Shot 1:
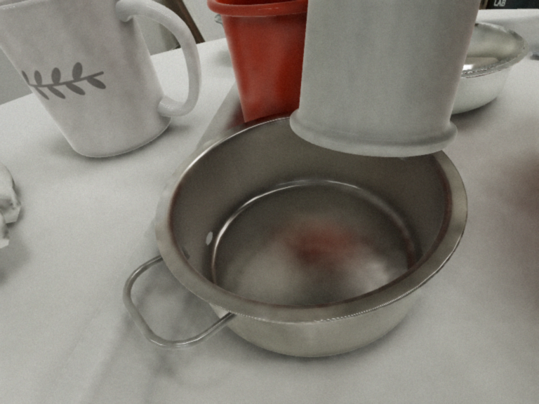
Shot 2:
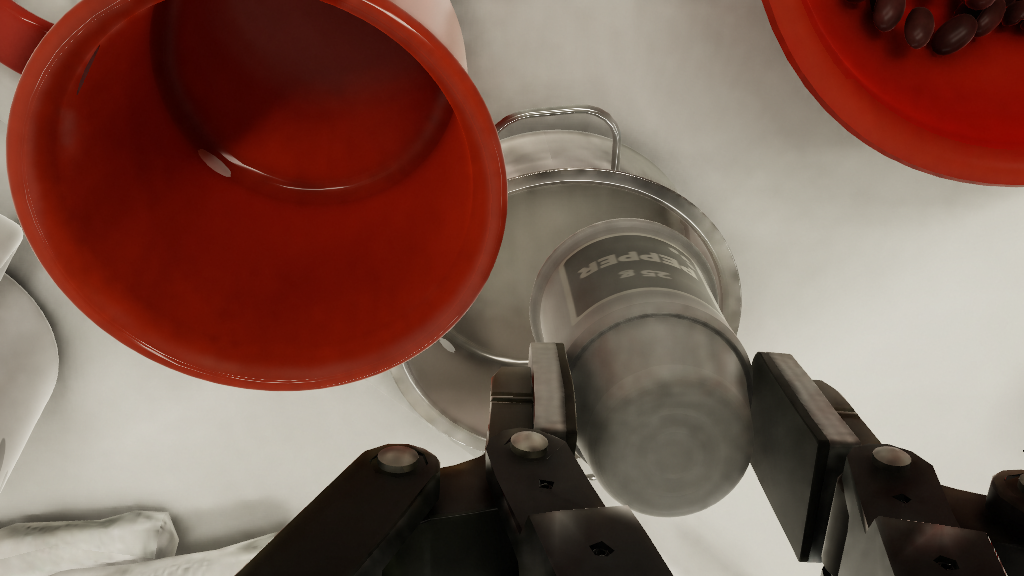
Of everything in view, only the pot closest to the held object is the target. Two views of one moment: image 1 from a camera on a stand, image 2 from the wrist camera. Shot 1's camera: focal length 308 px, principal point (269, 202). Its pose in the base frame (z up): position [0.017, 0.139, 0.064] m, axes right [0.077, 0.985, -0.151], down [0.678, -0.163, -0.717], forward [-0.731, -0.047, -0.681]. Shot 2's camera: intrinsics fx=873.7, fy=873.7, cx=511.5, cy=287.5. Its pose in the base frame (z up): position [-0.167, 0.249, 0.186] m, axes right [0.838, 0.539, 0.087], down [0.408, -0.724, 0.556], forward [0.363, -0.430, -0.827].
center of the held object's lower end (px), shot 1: (367, 127)
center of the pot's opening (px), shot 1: (299, 180)
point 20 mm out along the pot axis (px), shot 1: (293, 127)
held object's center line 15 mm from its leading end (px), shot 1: (376, 74)
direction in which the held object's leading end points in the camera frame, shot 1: [0.00, 0.85, 0.52]
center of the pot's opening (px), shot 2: (564, 331)
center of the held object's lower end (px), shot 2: (622, 307)
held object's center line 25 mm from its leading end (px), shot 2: (636, 347)
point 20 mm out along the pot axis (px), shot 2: (574, 378)
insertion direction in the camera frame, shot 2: [-0.09, -0.56, 0.83]
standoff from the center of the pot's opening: 15.7 mm
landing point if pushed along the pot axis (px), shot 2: (611, 272)
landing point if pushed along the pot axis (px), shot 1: (364, 169)
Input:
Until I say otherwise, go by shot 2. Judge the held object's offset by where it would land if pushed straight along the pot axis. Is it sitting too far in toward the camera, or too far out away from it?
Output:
Too far in toward the camera
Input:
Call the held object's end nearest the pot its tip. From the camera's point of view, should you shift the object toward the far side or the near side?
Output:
The far side
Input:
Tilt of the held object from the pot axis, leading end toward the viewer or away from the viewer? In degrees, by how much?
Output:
15° away
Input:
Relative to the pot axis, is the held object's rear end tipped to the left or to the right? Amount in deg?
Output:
1° left
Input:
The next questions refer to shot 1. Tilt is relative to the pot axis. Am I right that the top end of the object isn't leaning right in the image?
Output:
No
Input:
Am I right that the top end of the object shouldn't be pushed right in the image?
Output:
Yes
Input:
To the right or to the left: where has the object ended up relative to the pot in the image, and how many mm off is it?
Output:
To the right, 21.4 mm
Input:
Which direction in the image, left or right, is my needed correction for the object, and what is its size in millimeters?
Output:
Left, 21.4 mm
